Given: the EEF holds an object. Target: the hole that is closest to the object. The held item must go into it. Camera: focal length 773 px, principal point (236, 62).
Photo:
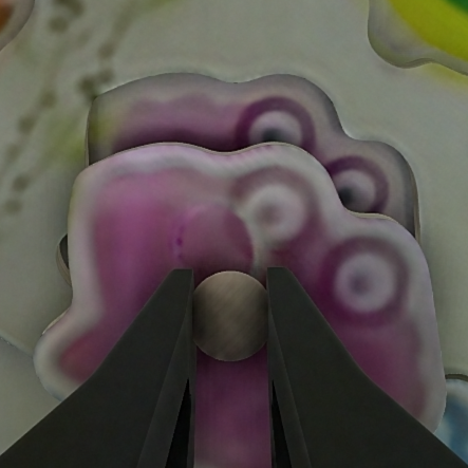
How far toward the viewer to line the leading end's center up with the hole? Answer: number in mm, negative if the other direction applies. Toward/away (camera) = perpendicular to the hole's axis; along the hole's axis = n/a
7.6
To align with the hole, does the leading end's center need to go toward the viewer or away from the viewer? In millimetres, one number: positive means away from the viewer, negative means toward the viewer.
-7.6
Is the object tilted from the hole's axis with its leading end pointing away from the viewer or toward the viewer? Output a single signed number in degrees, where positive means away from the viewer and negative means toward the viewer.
14
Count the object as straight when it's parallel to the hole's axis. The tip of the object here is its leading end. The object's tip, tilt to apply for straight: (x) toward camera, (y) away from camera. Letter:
x
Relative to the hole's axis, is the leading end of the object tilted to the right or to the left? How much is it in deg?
0 degrees
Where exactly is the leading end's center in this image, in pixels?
(243, 313)
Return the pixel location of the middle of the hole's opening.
(249, 227)
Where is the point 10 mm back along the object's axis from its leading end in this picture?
(245, 336)
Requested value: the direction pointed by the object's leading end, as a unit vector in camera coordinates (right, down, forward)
[-0.02, 0.00, 1.00]
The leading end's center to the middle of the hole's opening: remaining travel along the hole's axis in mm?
13.3 mm
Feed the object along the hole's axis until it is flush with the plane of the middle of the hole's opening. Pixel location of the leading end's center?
(238, 270)
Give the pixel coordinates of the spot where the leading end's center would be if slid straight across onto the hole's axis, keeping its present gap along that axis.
(255, 267)
